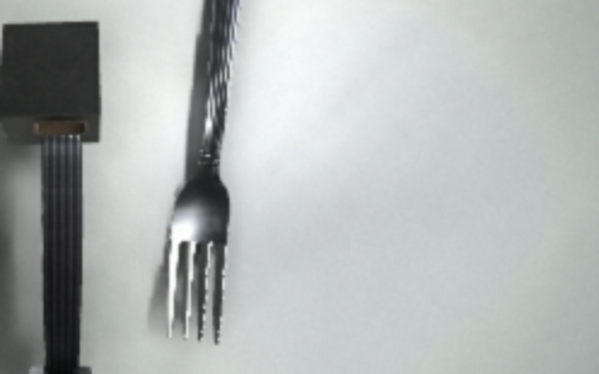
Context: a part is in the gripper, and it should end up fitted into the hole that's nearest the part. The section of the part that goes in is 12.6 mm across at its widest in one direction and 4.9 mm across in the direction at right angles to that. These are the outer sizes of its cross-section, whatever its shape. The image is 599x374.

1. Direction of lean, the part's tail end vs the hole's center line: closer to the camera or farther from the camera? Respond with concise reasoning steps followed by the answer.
If it were straight, the part would be seen about 60° from end-on
It's seen about 94° from end-on
Its tail end leans 94 - 60 = 34° farther from the camera, so its leading end points closer to the camera
Final answer: farther
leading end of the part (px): (61, 134)
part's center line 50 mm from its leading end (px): (61, 288)
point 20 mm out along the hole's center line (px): (60, 190)
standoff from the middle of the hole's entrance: 2.0 mm
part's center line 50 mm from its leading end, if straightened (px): (60, 305)
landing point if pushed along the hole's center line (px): (61, 128)
